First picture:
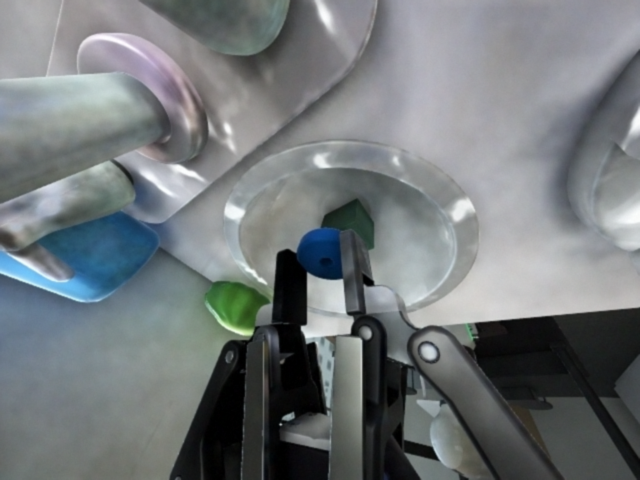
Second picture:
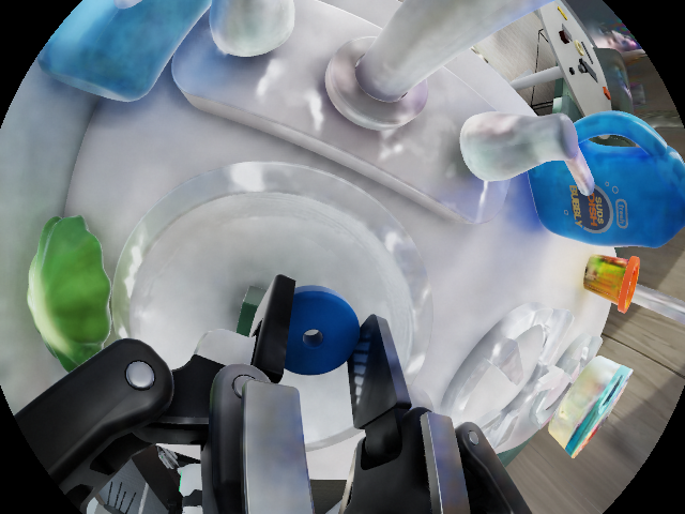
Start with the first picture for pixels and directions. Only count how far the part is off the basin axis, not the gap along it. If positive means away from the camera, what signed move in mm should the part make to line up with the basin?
+25 mm
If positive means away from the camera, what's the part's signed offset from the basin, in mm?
-25 mm
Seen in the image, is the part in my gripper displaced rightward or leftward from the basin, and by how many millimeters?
Leftward, 7 mm
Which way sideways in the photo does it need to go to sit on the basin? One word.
right
